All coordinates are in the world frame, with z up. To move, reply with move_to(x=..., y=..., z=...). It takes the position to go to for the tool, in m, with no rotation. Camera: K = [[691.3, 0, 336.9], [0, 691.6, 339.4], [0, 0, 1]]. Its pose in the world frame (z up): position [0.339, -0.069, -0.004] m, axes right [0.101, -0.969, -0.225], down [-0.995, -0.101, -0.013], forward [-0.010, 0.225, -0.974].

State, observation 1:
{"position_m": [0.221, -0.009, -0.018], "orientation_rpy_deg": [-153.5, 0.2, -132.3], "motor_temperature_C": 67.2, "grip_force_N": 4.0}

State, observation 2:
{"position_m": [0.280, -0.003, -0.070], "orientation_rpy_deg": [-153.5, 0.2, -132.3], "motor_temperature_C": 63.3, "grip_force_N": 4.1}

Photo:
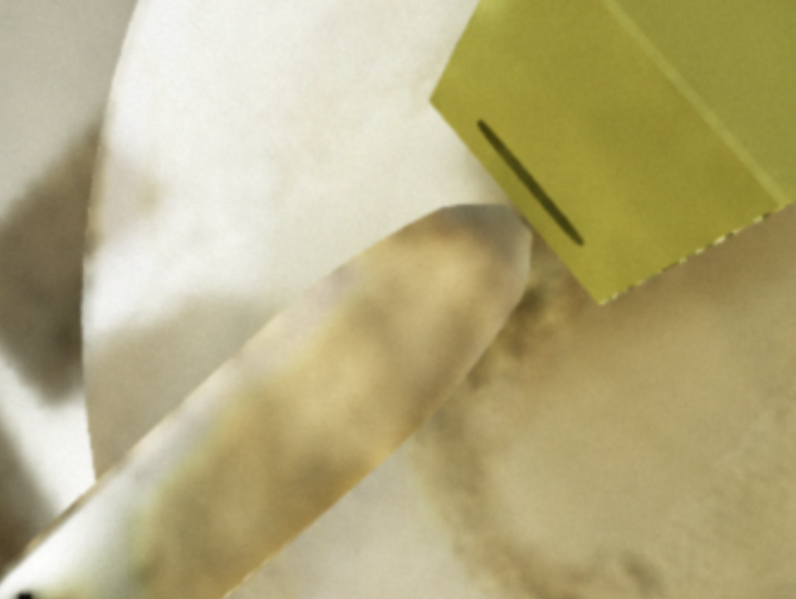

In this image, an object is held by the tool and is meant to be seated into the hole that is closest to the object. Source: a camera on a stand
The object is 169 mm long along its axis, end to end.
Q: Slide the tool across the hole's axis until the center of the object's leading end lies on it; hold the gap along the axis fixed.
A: move_to(x=0.280, y=0.003, z=-0.079)
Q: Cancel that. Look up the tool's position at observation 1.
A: [0.221, -0.009, -0.018]
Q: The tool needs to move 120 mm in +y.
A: move_to(x=0.280, y=0.117, z=-0.070)
